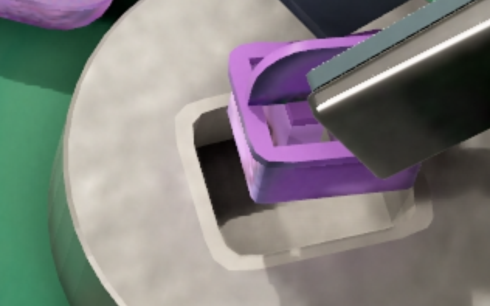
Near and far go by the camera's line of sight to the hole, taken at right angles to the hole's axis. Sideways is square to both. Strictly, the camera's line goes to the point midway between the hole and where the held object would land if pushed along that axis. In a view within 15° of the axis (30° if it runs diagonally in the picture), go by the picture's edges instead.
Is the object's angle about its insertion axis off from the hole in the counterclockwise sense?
No.

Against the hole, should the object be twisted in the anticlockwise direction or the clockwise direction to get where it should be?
anticlockwise

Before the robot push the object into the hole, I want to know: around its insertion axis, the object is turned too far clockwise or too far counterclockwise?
Too far clockwise

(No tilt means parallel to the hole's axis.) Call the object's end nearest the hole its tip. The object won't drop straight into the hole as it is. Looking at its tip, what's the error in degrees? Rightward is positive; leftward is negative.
+7°

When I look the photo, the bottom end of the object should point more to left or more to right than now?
left

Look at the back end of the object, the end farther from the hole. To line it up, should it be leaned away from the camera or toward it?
Toward it

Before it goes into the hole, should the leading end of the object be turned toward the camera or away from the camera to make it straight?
away

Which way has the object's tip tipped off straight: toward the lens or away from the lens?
Toward the lens, by 12°.

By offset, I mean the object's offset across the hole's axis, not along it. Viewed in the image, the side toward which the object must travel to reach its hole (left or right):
Left

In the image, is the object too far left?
No

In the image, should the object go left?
Yes

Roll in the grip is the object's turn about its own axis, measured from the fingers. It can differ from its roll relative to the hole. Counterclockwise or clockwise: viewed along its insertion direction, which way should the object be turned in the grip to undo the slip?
It should be turned counterclockwise in the grip.

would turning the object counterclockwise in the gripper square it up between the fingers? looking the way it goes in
yes
